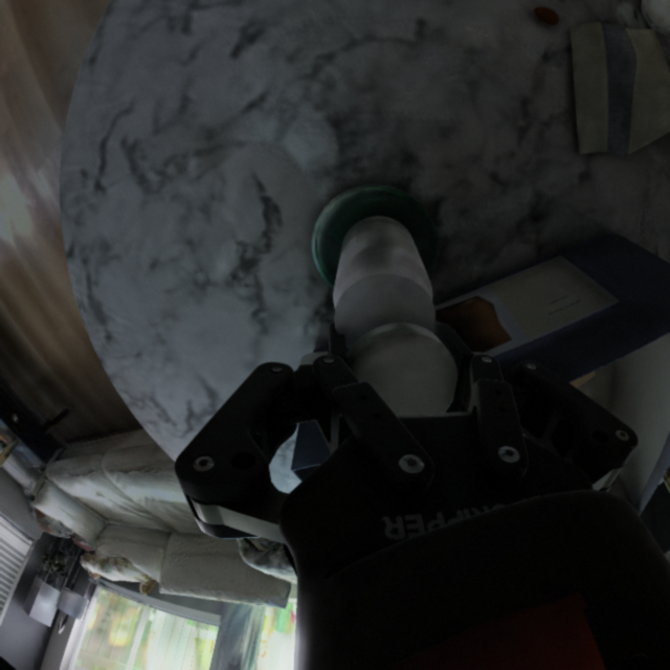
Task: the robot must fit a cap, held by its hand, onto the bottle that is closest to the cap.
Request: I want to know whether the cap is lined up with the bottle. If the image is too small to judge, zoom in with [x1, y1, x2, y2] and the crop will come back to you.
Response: [260, 210, 510, 460]
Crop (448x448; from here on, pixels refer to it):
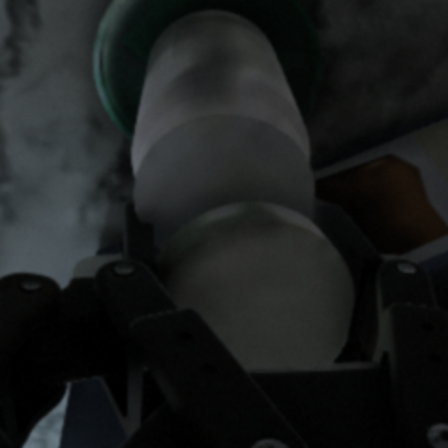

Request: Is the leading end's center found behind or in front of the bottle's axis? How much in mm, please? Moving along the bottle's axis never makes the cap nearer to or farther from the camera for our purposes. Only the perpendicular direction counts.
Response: 23.8 mm behind

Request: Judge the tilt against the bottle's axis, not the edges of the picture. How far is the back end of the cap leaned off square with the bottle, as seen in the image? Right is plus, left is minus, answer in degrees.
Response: 8°

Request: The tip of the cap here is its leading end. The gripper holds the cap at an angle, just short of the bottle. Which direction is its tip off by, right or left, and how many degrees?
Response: Left, 8 degrees

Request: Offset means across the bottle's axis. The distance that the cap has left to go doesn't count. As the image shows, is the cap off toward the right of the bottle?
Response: Yes

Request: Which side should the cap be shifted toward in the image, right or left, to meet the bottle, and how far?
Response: Left, 2.8 mm

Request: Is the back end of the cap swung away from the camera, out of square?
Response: No

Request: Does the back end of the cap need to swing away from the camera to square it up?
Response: Yes

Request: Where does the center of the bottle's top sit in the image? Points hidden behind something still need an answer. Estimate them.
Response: (224, 198)

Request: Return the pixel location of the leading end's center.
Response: (245, 296)

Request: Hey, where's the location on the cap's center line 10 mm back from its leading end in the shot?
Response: (253, 315)

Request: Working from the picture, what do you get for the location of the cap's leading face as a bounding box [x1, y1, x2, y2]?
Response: [146, 201, 339, 377]

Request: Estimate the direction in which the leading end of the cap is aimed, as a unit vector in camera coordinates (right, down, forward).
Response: [-0.03, -0.35, 0.93]

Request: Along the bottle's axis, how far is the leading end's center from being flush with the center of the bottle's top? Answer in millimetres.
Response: 8.1 mm

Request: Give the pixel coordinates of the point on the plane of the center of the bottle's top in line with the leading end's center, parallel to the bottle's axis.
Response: (243, 275)
